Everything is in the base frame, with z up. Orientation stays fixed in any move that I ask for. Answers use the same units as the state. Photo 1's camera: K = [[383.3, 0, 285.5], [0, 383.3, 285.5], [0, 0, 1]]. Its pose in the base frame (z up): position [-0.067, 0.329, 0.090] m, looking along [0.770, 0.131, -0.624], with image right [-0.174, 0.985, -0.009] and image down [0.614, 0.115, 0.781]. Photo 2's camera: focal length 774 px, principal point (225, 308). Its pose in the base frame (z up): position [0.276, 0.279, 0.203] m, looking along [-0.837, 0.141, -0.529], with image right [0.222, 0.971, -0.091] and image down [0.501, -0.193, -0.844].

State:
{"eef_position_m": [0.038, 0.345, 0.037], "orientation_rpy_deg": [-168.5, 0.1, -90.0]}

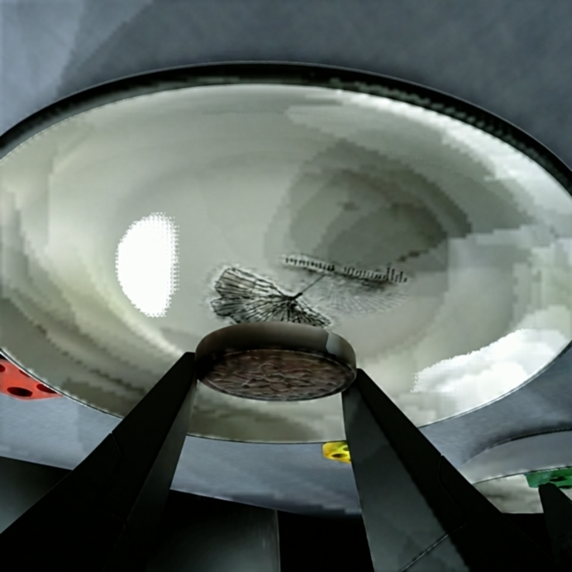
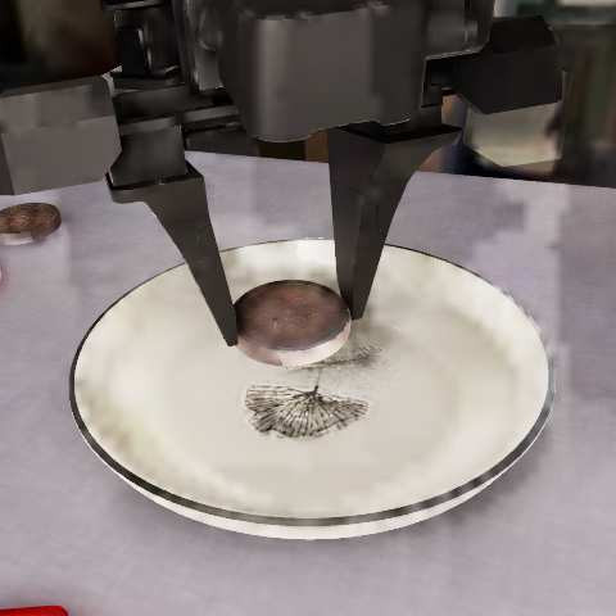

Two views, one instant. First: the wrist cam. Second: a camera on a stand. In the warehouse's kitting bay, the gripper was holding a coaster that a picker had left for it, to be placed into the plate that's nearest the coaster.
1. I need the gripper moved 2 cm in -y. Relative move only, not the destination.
[0.000, -0.020, 0.000]
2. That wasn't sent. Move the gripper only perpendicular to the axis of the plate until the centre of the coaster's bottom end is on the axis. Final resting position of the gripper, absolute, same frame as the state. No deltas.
[0.047, 0.347, 0.037]
